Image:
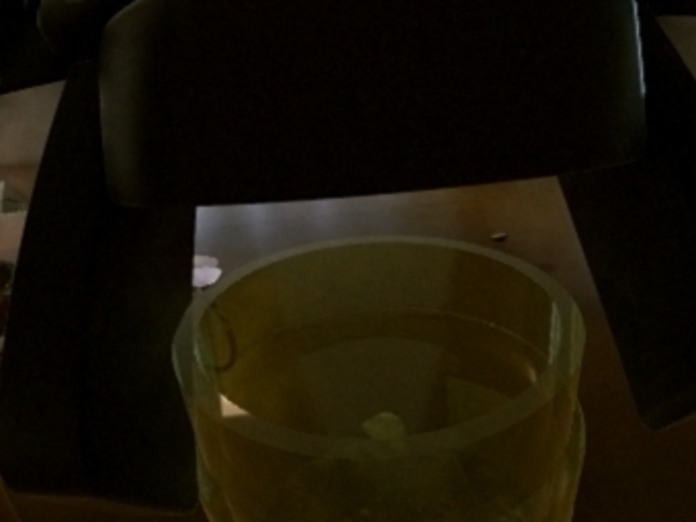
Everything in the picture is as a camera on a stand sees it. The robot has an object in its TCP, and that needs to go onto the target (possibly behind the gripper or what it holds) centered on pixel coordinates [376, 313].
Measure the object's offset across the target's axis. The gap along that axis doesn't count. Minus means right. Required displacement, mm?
0.7 mm
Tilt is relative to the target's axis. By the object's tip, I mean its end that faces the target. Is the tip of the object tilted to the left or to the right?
The tip is tilted to the right.
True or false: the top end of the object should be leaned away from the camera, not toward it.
False
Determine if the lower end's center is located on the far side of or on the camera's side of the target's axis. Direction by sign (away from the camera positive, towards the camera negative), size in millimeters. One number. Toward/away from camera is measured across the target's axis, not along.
0.1
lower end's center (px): [377, 167]
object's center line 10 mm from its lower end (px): [368, 50]
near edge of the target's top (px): [385, 460]
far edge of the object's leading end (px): [377, 156]
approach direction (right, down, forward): [0.00, 0.94, 0.33]
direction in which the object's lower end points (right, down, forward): [0.07, 0.99, 0.14]
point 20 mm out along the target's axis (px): [366, 97]
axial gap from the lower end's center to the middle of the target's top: 14.0 mm
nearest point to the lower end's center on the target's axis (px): [368, 168]
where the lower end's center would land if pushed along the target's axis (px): [383, 311]
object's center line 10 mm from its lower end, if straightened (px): [374, 48]
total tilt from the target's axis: 12°
